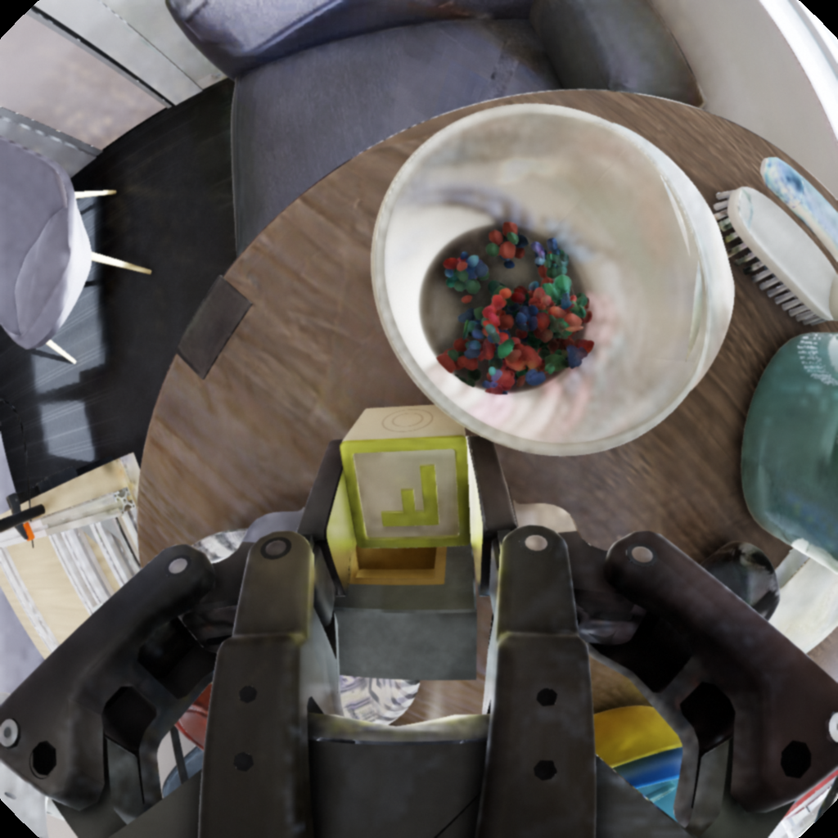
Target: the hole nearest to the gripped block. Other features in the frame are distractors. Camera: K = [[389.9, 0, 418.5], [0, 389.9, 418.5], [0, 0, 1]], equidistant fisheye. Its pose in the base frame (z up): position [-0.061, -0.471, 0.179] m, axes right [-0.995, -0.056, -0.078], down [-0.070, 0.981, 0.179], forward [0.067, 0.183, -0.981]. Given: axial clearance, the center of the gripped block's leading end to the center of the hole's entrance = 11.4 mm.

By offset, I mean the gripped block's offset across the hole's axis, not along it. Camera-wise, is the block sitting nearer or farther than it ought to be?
nearer

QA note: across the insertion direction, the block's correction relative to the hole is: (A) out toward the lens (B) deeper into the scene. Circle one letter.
B

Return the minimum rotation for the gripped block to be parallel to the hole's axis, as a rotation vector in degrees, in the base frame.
[6, 1, 1]

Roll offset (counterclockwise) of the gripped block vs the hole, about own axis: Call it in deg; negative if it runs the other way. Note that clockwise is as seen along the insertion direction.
1.7

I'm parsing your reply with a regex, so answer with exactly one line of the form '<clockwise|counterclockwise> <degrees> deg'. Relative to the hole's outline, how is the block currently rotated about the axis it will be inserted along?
counterclockwise 1.7 deg

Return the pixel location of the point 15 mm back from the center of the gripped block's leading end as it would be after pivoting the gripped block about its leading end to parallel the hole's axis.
(412, 467)

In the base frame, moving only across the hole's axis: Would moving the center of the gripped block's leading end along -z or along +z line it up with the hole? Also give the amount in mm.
1.7 mm -z

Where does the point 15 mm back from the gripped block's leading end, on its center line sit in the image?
(413, 469)

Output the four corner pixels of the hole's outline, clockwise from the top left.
(352, 526), (439, 525), (433, 578), (324, 576)

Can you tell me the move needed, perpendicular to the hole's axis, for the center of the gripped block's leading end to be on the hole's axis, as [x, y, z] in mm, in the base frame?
[10.0, 1.3, -1.7]

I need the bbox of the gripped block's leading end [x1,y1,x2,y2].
[357, 490, 470, 548]

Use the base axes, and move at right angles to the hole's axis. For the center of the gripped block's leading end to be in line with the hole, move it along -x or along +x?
+x

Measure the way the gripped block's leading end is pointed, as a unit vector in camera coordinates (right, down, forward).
[0.07, 0.96, 0.28]

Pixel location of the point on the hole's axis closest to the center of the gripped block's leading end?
(383, 515)

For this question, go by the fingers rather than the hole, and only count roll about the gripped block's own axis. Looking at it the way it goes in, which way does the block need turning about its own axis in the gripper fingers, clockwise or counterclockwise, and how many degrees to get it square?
2.5° counterclockwise

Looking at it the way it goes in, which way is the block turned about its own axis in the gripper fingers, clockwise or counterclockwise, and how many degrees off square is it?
2.5° clockwise

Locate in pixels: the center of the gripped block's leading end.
(416, 517)

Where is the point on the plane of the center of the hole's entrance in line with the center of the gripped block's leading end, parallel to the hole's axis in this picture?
(419, 551)

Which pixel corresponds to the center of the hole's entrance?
(387, 549)

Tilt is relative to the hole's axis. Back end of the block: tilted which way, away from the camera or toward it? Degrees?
Toward the camera, 6.2°

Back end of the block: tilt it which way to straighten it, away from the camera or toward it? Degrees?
Away from the camera, 6.2°

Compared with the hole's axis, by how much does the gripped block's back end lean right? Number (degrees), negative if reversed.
-0.3

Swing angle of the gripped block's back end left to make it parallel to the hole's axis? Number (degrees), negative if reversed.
-0.3

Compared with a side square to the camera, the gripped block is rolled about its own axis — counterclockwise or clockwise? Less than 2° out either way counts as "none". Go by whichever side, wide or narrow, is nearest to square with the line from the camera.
Clockwise
